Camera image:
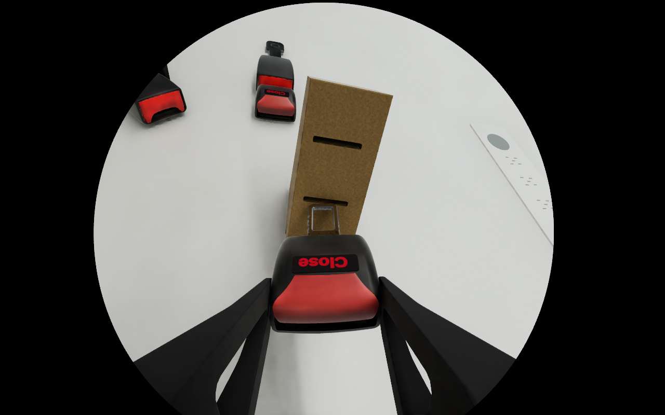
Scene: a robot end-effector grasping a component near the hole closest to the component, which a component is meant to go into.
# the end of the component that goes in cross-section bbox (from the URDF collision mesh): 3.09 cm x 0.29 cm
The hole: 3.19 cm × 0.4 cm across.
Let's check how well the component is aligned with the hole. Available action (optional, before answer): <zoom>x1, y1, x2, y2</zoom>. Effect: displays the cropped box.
<zoom>240, 160, 420, 340</zoom>
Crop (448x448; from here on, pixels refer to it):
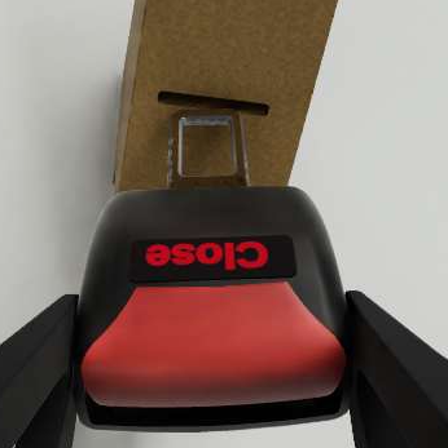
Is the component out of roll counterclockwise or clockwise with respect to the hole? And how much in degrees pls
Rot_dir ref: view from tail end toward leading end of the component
12° counterclockwise
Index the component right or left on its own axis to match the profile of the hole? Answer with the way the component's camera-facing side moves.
right
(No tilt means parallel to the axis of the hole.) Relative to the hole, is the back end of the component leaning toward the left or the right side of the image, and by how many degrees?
Toward the left side, 5 degrees
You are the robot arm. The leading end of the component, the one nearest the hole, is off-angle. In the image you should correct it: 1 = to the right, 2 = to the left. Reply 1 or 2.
2
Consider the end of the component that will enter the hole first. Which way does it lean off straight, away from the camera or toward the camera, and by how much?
Toward the camera, 9°
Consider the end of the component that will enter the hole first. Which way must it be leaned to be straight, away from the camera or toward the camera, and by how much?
Away from the camera, 9°
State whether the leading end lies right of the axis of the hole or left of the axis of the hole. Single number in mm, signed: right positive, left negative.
-2.7
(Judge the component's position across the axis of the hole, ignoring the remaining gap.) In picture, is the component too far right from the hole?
No
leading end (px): [205, 111]
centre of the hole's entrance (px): [213, 103]
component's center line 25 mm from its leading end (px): [207, 170]
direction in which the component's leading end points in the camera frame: [-0.05, -0.60, 0.80]
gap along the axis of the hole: 2.6 mm
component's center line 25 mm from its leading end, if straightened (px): [214, 157]
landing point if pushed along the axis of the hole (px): [205, 107]
